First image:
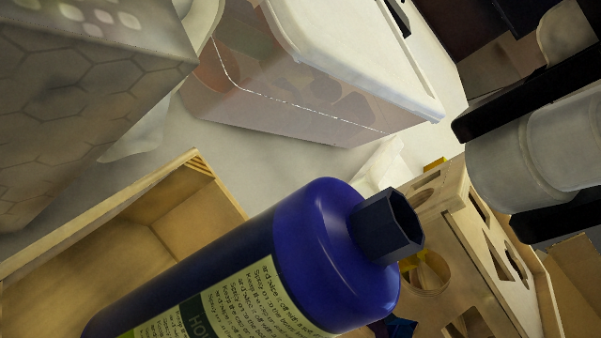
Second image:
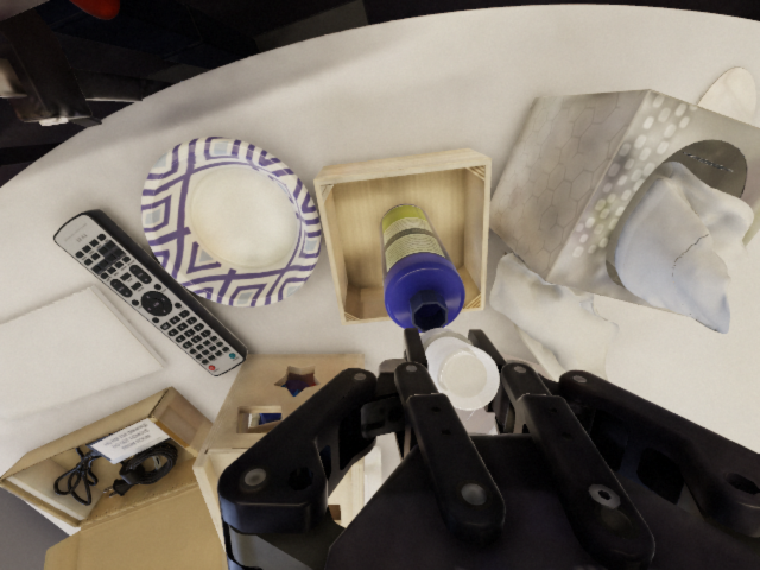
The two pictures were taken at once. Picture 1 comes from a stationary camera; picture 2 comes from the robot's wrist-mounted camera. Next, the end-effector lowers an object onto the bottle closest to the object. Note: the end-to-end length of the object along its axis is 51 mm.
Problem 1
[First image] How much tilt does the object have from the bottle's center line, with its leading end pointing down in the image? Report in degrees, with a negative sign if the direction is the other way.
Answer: -8
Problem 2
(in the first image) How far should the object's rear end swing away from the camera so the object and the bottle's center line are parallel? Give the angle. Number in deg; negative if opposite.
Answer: 30
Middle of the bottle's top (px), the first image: [406, 217]
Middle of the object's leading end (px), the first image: [499, 167]
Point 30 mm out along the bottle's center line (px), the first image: [496, 172]
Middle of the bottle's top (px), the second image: [430, 317]
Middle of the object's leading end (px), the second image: [440, 355]
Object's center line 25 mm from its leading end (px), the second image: [452, 365]
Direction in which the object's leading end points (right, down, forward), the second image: [-0.01, 0.05, 1.00]
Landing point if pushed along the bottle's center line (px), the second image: [430, 320]
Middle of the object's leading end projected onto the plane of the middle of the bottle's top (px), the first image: [406, 213]
